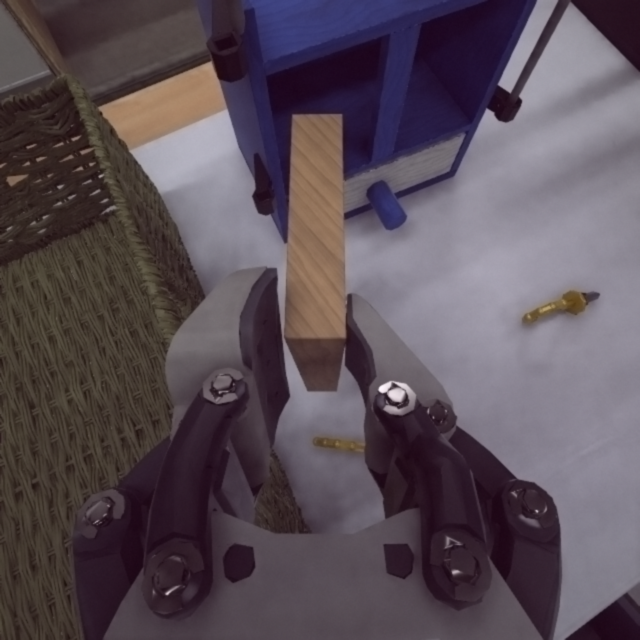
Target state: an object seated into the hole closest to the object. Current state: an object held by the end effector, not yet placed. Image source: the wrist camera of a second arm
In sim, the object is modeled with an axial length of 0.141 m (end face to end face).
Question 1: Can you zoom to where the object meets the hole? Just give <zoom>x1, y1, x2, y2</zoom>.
<zoom>180, 0, 280, 100</zoom>
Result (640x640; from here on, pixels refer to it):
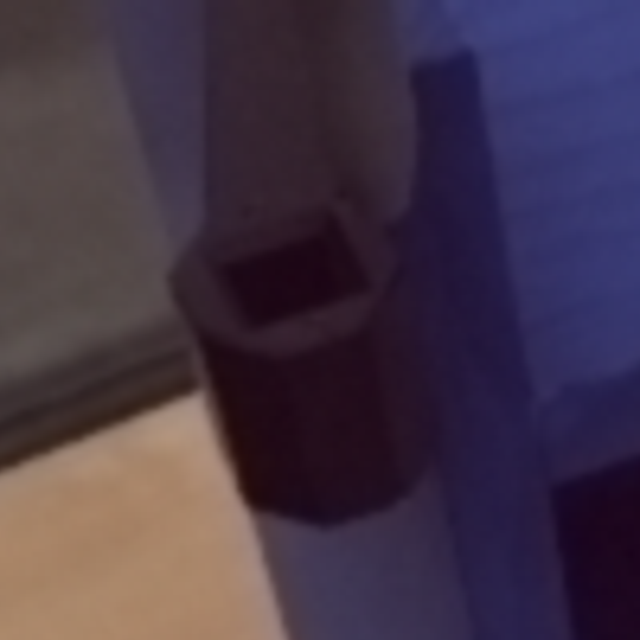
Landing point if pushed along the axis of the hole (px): (390, 251)
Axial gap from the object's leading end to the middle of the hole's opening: 2.4 mm
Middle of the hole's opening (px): (286, 267)
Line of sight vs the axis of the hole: 57°

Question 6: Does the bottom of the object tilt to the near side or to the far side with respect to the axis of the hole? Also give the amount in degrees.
Near side, 7°

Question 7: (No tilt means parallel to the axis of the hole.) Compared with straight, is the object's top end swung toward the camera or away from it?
The top end is swung away from the camera.
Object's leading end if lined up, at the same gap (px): (276, 227)
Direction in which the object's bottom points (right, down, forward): [0.02, 0.44, 0.90]
